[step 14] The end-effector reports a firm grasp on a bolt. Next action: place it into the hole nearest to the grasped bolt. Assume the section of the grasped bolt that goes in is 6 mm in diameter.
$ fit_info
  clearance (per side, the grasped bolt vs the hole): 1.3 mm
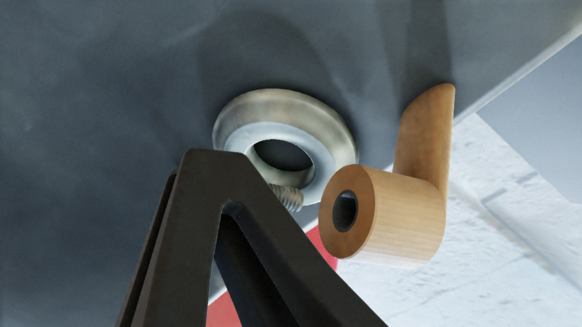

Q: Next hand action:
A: Swing the bolt's tail end 4.6 deg toward the camera, pivoting on its leading end. Shift the bolt 7.7 mm toward the camera. Then guide it straight in.
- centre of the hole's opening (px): x=344, y=210
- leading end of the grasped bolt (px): x=298, y=201
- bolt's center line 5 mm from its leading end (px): x=280, y=198
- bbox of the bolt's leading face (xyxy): [293, 189, 305, 213]
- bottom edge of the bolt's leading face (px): x=296, y=213
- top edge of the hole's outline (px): x=348, y=193
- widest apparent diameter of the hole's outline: 36 px
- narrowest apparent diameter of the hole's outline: 21 px
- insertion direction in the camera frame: [0.84, 0.19, 0.50]
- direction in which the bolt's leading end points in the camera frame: [0.88, 0.19, 0.43]
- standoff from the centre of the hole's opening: 8.3 mm
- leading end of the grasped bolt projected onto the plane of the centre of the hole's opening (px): x=327, y=206
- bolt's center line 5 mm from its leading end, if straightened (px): x=281, y=198
